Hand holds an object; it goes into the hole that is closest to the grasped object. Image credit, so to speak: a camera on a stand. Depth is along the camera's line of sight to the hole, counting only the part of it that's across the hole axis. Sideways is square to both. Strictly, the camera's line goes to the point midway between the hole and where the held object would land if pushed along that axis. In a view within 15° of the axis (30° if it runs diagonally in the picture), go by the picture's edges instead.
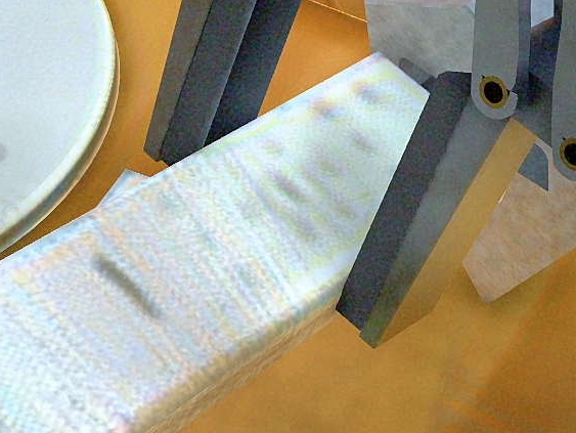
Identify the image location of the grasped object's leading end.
[440, 123]

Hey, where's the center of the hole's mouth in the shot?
[472, 121]

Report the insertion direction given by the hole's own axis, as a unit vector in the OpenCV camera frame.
[0.68, -0.59, 0.44]

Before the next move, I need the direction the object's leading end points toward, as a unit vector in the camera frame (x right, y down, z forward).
[0.63, -0.38, 0.67]

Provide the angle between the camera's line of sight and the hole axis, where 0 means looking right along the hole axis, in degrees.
62°

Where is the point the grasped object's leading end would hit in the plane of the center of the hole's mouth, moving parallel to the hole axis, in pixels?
[456, 109]

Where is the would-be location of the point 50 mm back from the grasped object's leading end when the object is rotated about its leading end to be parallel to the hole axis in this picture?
[285, 260]

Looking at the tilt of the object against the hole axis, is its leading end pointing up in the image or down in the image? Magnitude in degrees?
down, 7°

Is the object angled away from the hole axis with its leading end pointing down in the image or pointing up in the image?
down

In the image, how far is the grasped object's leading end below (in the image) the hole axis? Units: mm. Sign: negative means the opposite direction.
-4.6

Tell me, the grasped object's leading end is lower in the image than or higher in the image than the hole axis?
higher

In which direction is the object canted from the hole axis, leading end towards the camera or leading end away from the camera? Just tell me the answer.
away

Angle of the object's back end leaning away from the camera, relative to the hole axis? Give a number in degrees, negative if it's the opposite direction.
-17

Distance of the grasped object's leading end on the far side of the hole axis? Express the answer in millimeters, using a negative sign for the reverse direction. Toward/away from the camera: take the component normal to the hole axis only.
+1.8

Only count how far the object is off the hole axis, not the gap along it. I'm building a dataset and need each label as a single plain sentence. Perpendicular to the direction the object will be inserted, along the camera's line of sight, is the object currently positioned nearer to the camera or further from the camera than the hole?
It is positioned further from the camera.

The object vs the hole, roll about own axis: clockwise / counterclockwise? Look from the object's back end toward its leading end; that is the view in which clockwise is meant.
clockwise
